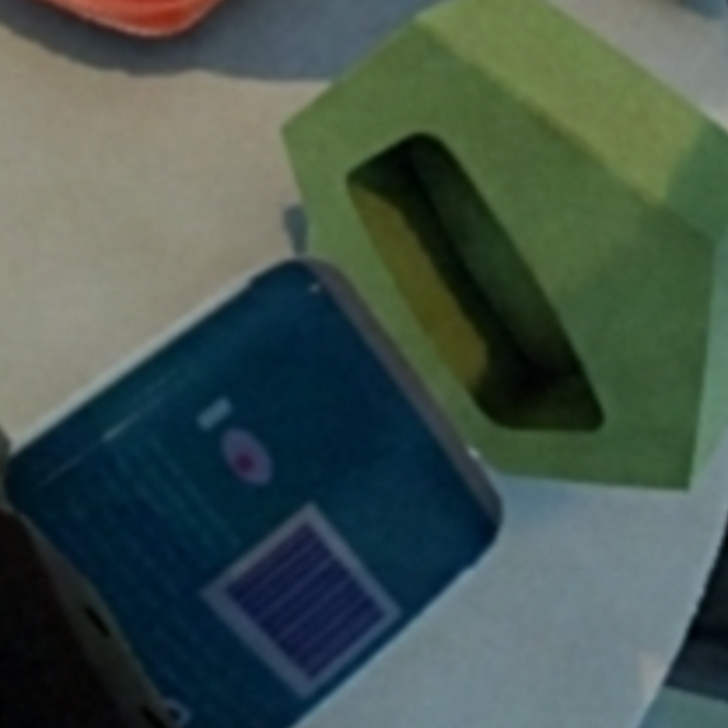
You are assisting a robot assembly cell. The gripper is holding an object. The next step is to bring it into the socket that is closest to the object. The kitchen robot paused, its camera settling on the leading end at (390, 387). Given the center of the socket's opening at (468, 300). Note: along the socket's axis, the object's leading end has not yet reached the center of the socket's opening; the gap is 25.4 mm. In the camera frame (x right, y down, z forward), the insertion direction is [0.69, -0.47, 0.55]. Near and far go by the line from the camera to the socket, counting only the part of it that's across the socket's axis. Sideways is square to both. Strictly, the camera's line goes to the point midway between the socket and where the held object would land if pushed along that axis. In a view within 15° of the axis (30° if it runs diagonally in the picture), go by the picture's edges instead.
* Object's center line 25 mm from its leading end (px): (277, 483)
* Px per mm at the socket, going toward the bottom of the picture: 5.2
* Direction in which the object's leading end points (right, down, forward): [0.72, -0.52, 0.46]
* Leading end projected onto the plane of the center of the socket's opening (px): (484, 304)
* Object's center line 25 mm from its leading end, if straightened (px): (279, 482)
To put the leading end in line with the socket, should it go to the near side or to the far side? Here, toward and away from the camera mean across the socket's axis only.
Far side
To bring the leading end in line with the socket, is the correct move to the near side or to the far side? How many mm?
3.4 mm to the far side
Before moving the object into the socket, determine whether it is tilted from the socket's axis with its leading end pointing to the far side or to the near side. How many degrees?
6° to the near side
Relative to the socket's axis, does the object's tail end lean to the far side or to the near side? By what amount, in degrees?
6° to the far side
